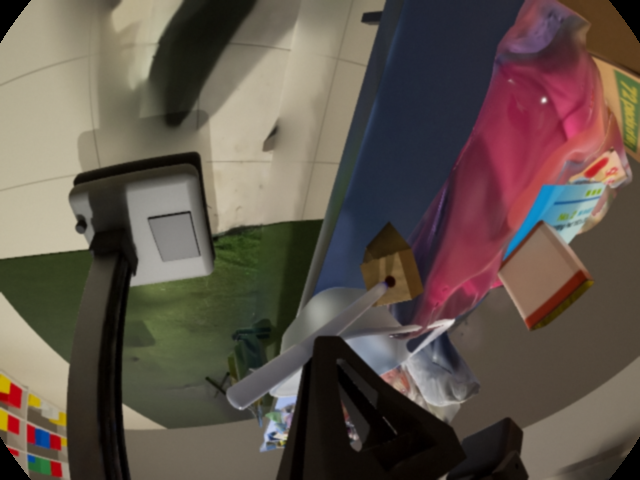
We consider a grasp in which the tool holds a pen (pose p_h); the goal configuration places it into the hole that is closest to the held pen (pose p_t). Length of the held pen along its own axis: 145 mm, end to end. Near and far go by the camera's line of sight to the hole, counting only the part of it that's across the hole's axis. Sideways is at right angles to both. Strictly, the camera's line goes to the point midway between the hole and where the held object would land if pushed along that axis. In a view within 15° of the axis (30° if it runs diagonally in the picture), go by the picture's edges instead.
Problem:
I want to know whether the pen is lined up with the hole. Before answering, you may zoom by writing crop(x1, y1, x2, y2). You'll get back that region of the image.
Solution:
crop(330, 230, 430, 330)
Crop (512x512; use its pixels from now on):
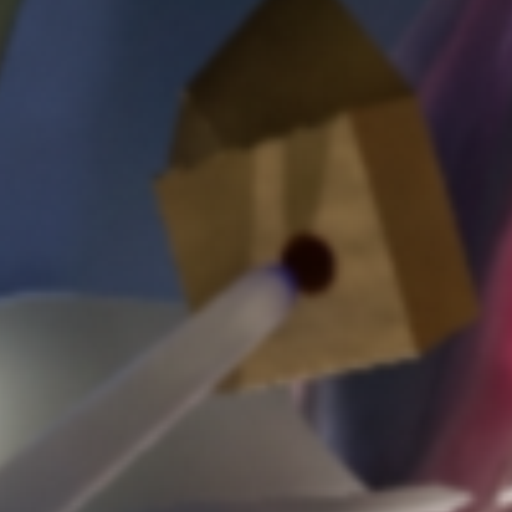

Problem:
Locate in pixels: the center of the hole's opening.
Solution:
[308, 264]

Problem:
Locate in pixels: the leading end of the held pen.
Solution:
[278, 284]

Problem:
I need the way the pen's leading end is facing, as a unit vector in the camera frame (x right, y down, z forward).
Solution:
[0.58, -0.18, 0.79]

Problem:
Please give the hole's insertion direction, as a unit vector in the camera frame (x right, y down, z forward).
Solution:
[0.70, -0.07, 0.71]

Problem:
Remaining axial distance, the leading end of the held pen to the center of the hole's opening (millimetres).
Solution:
2 mm

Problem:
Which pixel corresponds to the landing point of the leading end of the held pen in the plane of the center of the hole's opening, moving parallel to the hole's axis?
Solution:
[286, 280]

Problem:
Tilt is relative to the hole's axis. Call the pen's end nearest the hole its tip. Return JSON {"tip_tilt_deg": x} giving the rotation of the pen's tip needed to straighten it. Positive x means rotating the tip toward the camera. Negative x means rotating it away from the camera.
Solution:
{"tip_tilt_deg": 5}

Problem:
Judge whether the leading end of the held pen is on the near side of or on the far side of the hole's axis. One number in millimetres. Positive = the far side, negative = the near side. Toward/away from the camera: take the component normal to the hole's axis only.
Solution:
5

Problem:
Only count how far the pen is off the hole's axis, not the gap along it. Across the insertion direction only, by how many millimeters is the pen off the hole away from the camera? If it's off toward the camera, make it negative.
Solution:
+5 mm

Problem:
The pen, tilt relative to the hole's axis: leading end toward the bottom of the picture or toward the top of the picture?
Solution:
up

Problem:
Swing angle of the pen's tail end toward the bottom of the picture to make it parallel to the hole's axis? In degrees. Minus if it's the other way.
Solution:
-9

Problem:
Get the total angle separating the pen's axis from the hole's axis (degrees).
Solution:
10 degrees
